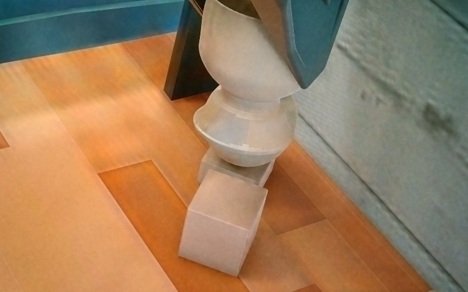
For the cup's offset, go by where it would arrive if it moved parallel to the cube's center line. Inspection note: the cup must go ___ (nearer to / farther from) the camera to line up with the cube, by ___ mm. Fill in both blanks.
Farther from, 1.1 mm
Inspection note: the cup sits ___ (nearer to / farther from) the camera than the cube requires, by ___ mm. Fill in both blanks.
Nearer to, 1.1 mm
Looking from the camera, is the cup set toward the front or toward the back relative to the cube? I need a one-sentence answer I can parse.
It is set toward the front.
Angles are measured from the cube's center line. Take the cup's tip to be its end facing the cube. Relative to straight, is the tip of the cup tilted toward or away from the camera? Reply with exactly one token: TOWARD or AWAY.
TOWARD
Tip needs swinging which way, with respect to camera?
Away from the camera.
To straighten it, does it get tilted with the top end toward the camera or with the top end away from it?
Top toward
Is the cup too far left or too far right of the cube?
left
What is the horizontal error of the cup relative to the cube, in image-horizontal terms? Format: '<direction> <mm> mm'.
left 1.0 mm
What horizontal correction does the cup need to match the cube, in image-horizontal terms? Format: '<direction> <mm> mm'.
right 1.0 mm
